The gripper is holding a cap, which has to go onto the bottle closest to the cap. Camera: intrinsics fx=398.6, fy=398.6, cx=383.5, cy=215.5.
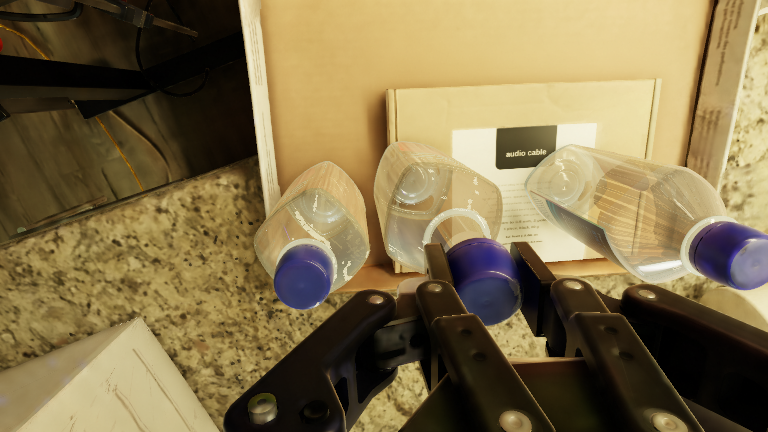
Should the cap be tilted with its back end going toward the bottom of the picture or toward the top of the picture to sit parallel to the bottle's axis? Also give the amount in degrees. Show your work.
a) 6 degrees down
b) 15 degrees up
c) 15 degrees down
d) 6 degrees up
Leading end at (475, 265)
20 mm back along its center line: (485, 299)
If it were straight, that would be at (491, 287)
The difference has a component of 13.0 px toward the bottom of the picture
At about 2.45 px/mm, that's 13.0 / 2.45 = 5.3 mm
Its back end leans asin(5.3 / 20) = 15° that way, so its leading end points toward the top of the picture
So: b
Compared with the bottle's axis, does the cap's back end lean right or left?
left
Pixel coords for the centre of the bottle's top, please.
(467, 255)
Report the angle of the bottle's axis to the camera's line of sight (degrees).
27 degrees
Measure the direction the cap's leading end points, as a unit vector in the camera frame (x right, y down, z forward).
[-0.01, -0.53, 0.85]
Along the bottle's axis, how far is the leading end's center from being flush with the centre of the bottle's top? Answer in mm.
10.9 mm
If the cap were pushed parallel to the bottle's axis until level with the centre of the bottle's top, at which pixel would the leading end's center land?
(467, 255)
